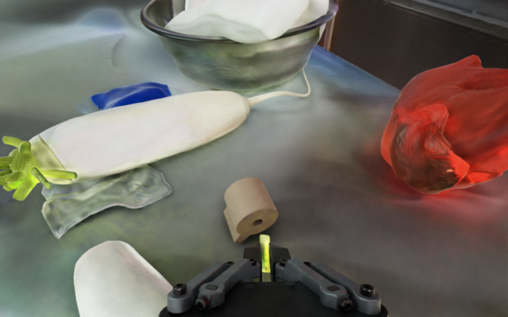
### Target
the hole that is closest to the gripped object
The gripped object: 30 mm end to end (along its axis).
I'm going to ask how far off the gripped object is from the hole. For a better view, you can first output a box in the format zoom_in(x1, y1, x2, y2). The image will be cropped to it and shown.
zoom_in(220, 200, 320, 300)
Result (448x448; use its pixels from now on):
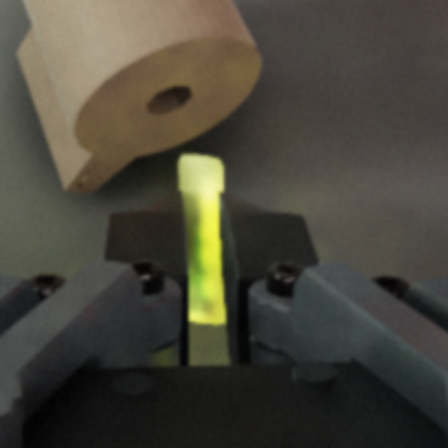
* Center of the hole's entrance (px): (169, 100)
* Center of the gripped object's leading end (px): (199, 154)
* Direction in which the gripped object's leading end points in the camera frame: [0.00, -0.87, 0.49]
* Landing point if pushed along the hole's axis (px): (168, 84)
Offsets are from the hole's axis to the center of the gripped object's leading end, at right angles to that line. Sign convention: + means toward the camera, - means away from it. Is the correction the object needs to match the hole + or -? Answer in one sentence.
The correction is -.
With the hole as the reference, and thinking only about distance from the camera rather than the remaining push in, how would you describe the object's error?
Closer to the camera than the target
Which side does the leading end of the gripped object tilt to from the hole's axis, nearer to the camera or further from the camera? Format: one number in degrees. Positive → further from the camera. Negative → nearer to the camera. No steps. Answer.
-10.8
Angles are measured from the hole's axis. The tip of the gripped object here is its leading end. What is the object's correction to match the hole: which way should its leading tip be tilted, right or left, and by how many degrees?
Left, 23.0 degrees
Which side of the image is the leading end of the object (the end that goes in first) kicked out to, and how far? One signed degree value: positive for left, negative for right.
-23.0°
